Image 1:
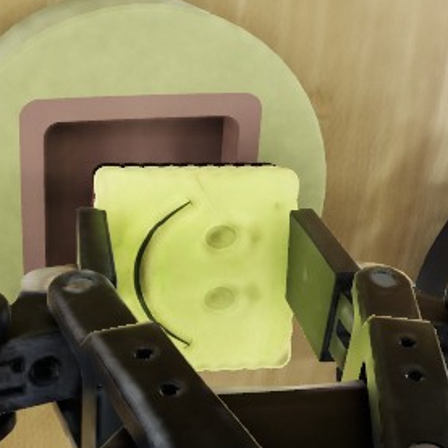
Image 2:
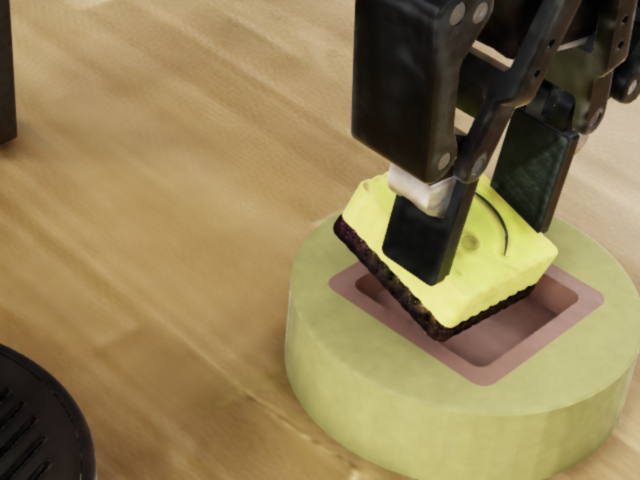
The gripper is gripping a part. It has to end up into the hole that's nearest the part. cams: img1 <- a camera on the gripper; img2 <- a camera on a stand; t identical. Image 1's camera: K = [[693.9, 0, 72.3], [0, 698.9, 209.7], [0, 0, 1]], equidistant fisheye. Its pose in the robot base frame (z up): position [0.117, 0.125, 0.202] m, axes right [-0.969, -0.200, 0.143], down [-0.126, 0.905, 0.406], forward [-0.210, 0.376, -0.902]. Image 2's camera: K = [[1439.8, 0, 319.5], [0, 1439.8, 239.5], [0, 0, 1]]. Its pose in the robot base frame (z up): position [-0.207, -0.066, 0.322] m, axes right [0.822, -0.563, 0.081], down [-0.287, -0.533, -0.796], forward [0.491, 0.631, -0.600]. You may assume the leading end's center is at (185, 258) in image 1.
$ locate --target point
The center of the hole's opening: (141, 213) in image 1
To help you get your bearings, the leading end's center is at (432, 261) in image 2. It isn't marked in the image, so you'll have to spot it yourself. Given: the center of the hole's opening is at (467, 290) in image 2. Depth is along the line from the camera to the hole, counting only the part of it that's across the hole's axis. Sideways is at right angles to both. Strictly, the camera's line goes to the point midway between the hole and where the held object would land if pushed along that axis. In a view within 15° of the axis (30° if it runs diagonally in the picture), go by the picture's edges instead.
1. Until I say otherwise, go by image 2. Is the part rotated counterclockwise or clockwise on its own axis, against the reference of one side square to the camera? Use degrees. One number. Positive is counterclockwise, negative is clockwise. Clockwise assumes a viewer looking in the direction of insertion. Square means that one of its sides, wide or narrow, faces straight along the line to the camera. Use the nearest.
-20.5

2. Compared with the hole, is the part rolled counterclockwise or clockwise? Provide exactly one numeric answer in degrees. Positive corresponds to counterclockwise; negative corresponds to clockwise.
-0.9

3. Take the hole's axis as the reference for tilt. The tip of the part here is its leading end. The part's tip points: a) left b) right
a

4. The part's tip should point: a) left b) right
b

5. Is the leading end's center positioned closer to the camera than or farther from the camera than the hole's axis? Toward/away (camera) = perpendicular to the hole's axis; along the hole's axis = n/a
Closer

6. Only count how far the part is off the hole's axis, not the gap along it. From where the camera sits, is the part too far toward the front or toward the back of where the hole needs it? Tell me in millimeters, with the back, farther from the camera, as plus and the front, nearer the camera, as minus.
-3 mm

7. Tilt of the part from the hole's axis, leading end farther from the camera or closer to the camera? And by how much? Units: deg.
3.3° farther

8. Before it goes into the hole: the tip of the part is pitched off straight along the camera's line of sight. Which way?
Away from the lens

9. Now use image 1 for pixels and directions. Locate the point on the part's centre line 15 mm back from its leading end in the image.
(194, 269)

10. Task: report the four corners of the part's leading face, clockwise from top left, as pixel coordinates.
(90, 162), (277, 162), (270, 346), (91, 351)

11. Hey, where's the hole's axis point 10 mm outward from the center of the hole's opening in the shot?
(150, 228)

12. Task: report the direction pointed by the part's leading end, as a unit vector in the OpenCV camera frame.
[0.00, -0.12, 0.99]

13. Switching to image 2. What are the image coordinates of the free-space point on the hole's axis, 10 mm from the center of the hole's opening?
(471, 266)

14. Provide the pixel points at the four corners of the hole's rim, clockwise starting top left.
(349, 284), (455, 220), (584, 296), (481, 370)

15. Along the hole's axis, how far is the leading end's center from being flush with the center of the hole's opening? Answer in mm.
12 mm

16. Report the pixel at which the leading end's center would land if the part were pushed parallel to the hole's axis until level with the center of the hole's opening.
(427, 290)

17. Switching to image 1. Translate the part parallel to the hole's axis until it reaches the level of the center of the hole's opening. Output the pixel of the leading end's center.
(173, 238)

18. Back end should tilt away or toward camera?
away

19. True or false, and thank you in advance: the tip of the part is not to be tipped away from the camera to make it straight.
True

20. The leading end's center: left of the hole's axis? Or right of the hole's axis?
Right
